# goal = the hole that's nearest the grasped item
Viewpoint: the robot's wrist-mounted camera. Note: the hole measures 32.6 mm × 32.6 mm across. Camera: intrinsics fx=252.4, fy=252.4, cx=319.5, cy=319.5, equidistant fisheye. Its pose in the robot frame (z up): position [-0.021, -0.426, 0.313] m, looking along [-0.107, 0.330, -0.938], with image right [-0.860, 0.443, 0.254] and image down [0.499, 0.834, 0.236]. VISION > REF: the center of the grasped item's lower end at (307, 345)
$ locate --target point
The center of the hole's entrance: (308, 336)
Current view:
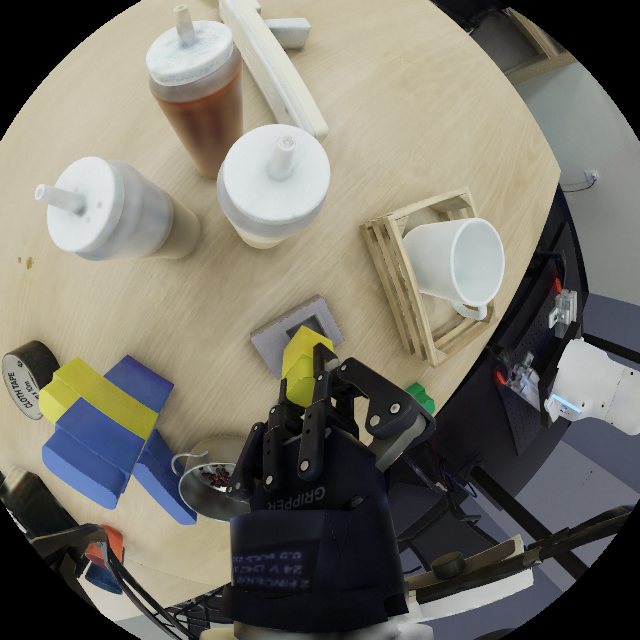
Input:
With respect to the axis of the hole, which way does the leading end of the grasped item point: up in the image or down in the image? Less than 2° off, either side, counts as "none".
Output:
Up

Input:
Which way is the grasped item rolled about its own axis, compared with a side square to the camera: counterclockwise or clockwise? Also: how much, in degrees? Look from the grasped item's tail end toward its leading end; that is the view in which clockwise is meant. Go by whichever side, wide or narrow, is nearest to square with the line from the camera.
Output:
Clockwise, 34°

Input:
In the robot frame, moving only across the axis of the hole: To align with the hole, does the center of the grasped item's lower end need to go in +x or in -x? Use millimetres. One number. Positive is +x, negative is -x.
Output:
-5

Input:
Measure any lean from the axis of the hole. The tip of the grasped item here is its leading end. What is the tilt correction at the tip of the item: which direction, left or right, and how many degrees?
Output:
Left, 11°

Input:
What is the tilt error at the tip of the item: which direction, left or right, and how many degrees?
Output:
Right, 11°

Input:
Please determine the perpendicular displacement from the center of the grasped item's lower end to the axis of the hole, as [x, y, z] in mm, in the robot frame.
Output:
[-5.2, 0.3, 0.0]

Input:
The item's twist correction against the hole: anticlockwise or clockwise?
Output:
The twist correction is clockwise.

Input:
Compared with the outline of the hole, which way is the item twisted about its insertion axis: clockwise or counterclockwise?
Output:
It's twisted counterclockwise.

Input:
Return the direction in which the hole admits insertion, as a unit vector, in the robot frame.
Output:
[0.00, 0.00, -1.00]

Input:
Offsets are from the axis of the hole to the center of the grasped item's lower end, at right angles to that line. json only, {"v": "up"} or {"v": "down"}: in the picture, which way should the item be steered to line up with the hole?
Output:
{"v": "up"}

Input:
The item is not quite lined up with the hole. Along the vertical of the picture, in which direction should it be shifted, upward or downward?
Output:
Upward
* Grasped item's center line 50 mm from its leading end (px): (309, 386)
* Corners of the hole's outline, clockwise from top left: (285, 331), (315, 313), (330, 341), (301, 358)
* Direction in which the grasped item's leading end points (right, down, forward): [-0.06, -0.50, 0.86]
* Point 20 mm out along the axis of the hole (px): (313, 343)

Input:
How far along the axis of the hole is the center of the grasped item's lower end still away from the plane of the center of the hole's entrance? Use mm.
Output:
Hard to tell from this far: about 1 to 26 mm. A closer look would help.
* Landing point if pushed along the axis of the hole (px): (303, 339)
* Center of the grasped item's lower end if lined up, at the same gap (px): (313, 343)
